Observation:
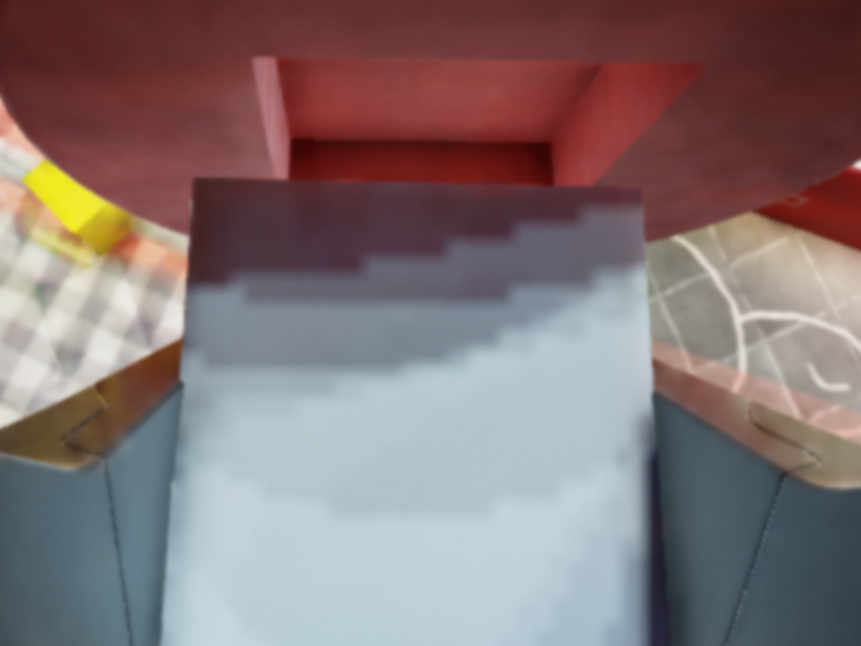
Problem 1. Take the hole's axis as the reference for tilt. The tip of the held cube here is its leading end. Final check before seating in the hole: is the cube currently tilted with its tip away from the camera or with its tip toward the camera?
It is tilted with its tip 6° toward the camera.

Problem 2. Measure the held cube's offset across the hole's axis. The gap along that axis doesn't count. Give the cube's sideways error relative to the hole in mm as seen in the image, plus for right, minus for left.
-8.3 mm

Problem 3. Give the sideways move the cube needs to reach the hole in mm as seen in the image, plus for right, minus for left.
+8.3 mm

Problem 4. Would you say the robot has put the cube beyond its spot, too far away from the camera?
Yes
